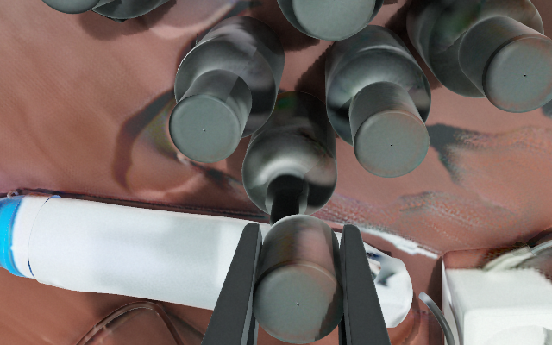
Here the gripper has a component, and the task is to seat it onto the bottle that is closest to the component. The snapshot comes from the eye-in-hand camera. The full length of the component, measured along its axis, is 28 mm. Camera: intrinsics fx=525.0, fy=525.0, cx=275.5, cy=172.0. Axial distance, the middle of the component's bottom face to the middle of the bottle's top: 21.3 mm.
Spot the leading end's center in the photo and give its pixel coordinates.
(300, 249)

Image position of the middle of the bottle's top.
(283, 222)

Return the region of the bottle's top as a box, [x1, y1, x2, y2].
[269, 209, 298, 234]

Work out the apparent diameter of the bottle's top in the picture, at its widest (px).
29 px

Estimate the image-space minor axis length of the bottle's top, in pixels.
25 px

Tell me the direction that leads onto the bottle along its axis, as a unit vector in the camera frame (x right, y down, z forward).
[0.08, -0.44, 0.90]

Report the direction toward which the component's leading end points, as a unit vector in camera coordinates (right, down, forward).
[0.07, -0.29, 0.95]

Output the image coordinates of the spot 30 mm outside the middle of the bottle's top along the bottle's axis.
(276, 282)

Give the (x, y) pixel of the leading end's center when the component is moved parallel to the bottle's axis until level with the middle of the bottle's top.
(303, 209)

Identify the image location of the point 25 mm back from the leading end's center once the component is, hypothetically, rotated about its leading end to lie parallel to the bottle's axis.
(297, 311)

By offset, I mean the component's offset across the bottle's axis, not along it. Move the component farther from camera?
Yes

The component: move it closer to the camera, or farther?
Farther

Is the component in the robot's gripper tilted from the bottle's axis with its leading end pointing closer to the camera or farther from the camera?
farther

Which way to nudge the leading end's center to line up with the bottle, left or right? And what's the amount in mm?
left, 5.6 mm

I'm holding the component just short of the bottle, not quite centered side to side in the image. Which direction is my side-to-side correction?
Leftward.
